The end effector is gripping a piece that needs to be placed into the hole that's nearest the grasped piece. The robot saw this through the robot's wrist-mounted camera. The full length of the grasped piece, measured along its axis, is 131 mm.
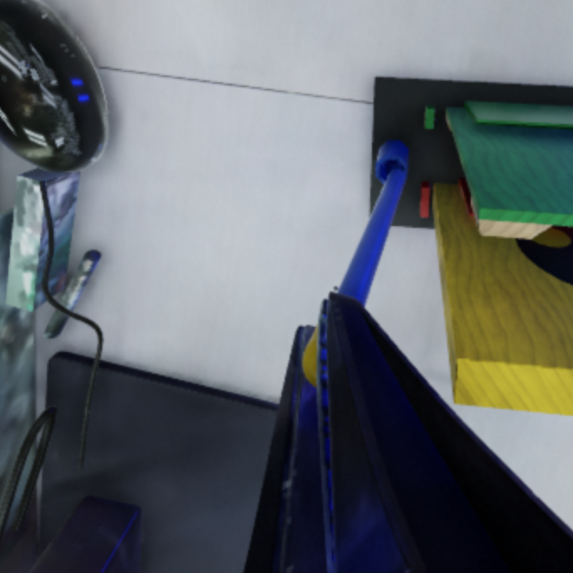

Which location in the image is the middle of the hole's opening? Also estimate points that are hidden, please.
(391, 170)
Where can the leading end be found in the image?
(398, 174)
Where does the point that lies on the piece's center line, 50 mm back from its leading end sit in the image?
(381, 218)
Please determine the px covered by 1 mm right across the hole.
1.8
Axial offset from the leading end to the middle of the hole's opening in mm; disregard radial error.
Unclear from this far: probably 0 to 16 mm. A closer look would settle it.
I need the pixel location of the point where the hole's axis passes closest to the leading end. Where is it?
(391, 173)
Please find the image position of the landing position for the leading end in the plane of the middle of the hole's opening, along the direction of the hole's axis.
(398, 172)
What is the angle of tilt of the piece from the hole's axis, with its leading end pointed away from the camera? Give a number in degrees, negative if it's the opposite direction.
-2
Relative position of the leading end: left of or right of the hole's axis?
Right
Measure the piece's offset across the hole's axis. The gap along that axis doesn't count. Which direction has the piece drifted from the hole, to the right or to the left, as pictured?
It has drifted to the right.
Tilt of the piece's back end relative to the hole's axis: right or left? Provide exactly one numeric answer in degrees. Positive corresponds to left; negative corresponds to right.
6
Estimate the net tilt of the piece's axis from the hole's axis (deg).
6°
